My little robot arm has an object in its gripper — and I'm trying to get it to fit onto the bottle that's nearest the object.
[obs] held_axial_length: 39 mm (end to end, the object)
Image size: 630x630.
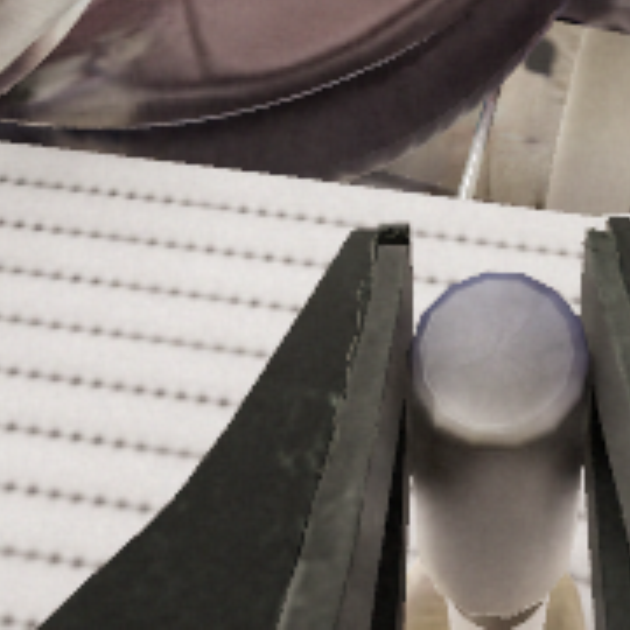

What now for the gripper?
Tilt the object's upper end 4 deg down in the image, pivoting on its lower end. Then guide it straight on.
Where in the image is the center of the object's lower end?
(495, 528)
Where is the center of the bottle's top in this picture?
(497, 564)
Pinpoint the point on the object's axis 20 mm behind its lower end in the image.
(497, 447)
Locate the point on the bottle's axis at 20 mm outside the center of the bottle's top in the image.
(497, 513)
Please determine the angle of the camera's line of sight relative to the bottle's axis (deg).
12
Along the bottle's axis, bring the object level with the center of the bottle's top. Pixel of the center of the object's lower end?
(495, 562)
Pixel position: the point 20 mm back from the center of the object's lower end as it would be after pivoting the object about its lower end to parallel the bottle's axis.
(494, 467)
